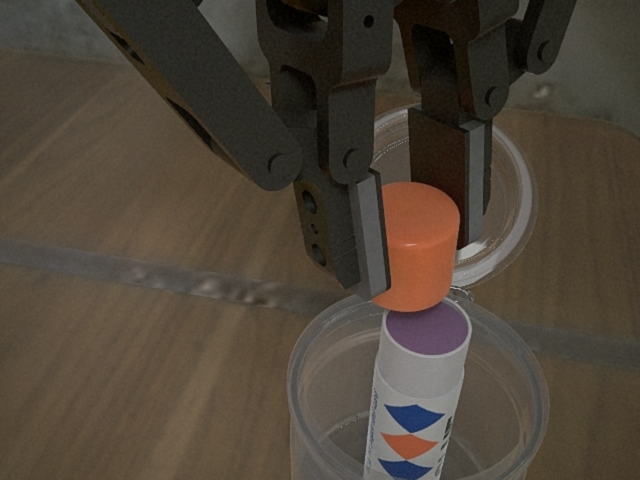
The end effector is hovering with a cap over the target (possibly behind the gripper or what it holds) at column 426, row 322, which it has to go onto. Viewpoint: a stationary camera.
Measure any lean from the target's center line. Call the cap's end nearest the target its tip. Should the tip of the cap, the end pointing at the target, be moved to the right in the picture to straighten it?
No
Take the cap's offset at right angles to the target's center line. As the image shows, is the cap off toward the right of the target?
No
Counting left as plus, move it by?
-8.2 mm
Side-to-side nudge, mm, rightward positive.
8.2 mm
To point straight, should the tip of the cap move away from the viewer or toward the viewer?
toward
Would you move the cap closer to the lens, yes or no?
Yes
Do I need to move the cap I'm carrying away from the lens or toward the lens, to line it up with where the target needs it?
I need to move it toward the lens.
